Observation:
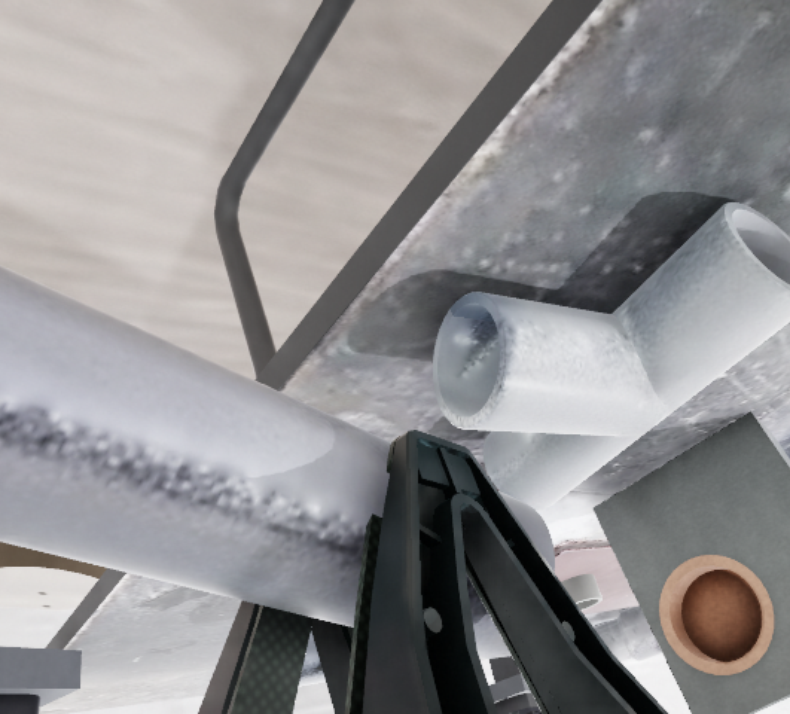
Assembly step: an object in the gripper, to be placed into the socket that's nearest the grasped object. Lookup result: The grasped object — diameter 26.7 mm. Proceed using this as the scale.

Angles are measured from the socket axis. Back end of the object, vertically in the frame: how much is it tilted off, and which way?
7°, up
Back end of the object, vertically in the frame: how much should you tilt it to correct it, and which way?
7°, down
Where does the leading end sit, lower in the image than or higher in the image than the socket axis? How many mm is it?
0.3 mm higher
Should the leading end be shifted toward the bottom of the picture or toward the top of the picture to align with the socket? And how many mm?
0.3 mm down
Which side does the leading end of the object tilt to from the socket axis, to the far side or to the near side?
near side
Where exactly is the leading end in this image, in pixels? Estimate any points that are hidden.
x=495, y=575
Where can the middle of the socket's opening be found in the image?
x=714, y=613
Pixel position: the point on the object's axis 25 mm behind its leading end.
x=383, y=536
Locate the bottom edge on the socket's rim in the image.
x=711, y=662
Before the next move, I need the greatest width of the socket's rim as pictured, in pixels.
100
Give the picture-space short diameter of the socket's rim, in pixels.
89
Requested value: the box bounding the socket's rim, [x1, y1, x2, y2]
[669, 566, 762, 662]
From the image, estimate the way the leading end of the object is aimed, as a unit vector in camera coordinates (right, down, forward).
[0.70, 0.42, 0.58]
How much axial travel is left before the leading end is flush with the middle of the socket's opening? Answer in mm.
127.0 mm
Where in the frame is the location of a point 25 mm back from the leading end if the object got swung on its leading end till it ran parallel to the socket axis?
x=403, y=560
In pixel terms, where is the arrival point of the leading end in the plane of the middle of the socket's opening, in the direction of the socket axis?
x=713, y=612
